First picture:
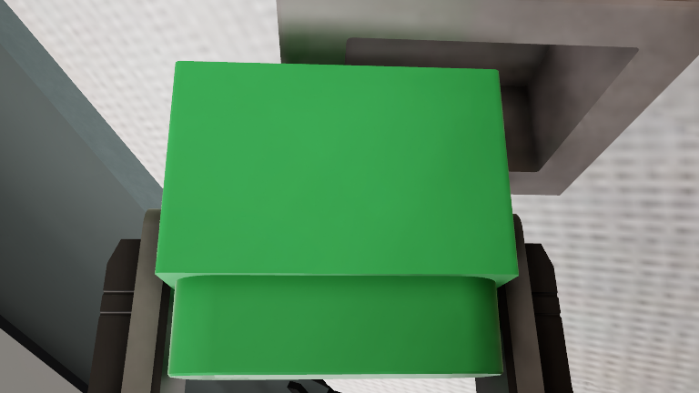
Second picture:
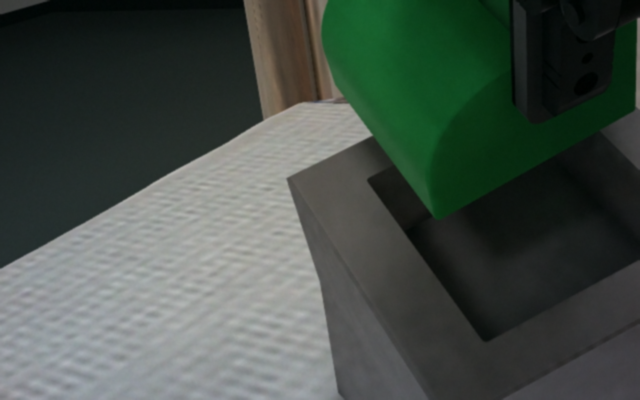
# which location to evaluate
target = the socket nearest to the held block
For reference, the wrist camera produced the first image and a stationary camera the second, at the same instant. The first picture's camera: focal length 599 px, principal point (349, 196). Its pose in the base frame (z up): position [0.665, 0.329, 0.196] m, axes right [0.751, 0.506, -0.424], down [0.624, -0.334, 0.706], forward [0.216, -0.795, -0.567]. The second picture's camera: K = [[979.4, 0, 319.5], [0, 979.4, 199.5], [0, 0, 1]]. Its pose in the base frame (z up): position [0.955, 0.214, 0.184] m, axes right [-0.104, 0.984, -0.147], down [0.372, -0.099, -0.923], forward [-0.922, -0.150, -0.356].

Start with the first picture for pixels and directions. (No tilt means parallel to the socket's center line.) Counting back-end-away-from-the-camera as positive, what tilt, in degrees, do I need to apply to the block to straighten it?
-4.2 degrees
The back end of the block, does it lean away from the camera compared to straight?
Yes
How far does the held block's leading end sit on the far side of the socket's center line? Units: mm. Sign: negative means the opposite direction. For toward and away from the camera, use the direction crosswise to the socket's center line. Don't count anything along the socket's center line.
-12.0
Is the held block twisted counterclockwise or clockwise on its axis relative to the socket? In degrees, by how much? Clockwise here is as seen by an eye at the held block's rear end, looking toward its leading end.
0.4 deg clockwise
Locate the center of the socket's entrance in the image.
(461, 118)
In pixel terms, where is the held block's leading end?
(333, 133)
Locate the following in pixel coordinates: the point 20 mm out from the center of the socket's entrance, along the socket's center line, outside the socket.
(467, 189)
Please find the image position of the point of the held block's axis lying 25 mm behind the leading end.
(333, 234)
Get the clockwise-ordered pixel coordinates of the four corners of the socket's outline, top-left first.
(346, 37), (641, 47), (538, 172), (335, 167)
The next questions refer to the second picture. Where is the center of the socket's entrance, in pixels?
(522, 202)
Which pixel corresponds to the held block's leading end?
(476, 94)
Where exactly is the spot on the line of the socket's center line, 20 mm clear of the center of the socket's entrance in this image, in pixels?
(520, 153)
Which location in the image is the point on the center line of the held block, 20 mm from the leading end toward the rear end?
(467, 45)
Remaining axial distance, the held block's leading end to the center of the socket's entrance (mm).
9.2 mm
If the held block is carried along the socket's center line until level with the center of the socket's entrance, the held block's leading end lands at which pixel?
(478, 117)
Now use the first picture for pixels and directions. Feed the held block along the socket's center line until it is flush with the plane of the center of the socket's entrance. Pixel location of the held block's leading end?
(333, 100)
